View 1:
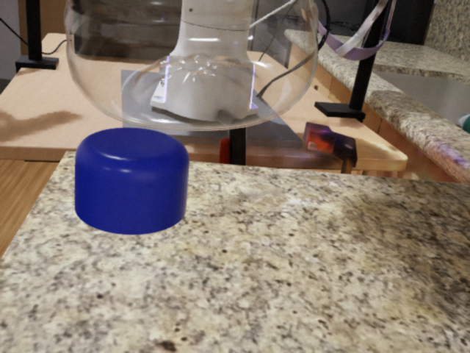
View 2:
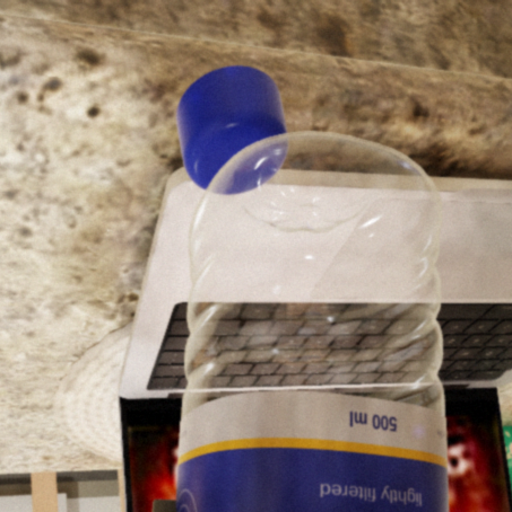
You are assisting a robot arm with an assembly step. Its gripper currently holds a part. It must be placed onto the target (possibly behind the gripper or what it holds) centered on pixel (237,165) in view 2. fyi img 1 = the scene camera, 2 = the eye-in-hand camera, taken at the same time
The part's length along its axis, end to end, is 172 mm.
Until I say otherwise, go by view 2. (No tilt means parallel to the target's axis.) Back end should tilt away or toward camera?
toward
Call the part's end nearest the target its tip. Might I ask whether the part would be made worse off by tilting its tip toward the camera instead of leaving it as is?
Yes
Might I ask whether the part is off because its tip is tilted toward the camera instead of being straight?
Yes
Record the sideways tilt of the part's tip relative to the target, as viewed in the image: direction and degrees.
Right, 11°
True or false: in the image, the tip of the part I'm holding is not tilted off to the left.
True
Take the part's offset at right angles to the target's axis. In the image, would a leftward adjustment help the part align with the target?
Yes
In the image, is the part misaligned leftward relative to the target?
No
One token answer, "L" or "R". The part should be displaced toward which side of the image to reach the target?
L
